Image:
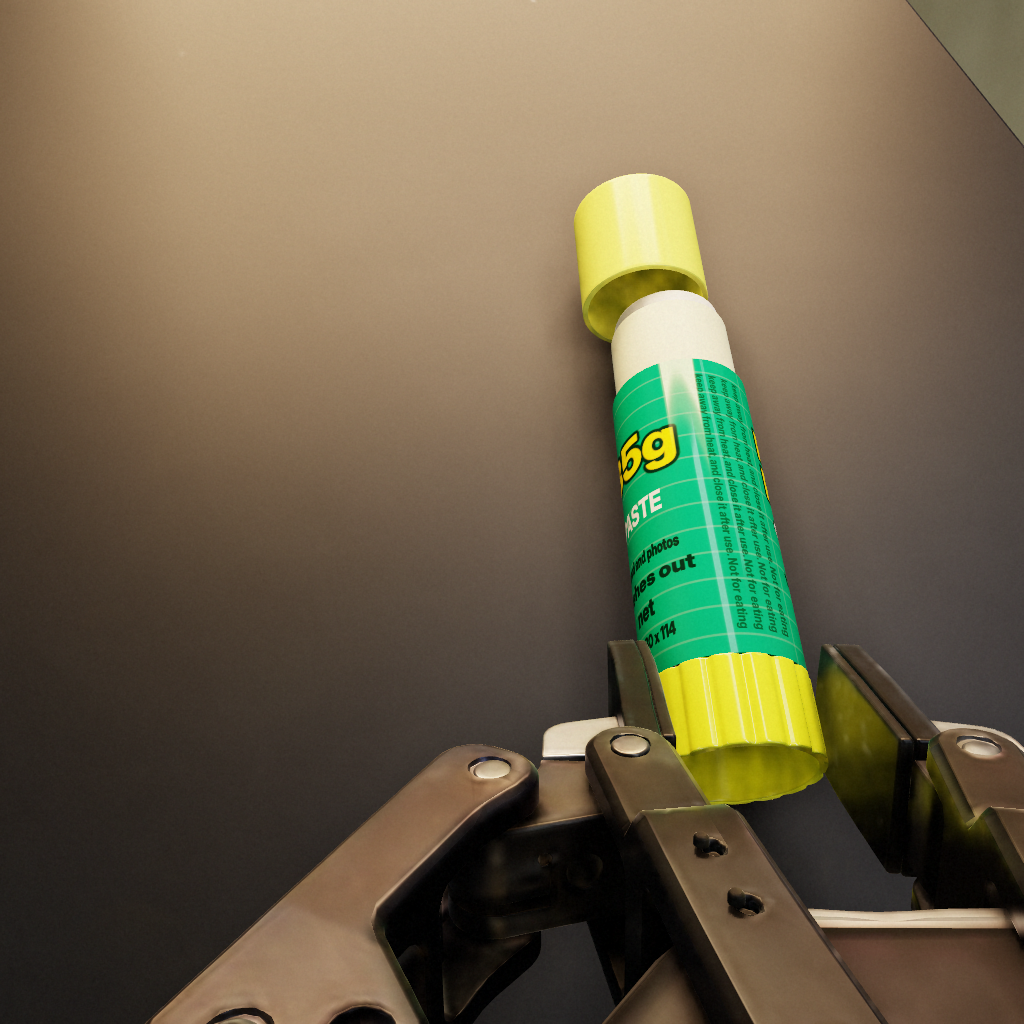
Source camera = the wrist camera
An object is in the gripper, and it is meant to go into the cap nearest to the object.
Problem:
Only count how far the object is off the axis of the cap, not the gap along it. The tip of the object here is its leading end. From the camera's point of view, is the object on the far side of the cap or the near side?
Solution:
The far side

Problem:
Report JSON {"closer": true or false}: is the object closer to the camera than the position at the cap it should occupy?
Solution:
{"closer": false}

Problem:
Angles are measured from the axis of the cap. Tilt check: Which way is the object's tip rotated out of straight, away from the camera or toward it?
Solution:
The tip is rotated 9° away from the camera.

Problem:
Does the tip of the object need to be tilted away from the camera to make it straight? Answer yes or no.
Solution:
no
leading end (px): (666, 328)
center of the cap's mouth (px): (645, 308)
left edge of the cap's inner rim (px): (588, 318)
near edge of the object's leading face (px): (660, 289)
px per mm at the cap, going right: 4.2
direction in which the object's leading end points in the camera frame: [-0.02, -0.81, 0.58]
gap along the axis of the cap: 5.8 mm
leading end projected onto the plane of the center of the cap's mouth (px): (662, 309)
